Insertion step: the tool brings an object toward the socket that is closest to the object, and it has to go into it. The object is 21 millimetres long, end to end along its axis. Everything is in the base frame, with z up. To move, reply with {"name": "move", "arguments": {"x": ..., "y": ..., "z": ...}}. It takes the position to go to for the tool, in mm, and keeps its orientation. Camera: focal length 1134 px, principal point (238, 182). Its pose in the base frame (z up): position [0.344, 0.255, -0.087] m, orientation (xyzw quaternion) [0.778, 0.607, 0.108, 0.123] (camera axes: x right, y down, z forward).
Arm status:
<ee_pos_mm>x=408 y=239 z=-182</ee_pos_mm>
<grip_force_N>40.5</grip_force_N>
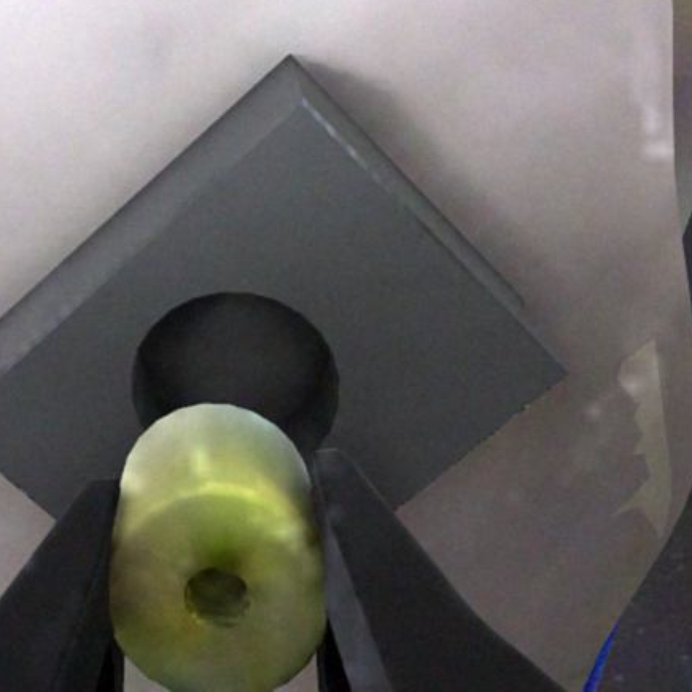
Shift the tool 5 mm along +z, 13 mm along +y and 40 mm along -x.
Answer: {"name": "move", "arguments": {"x": 368, "y": 252, "z": -177}}
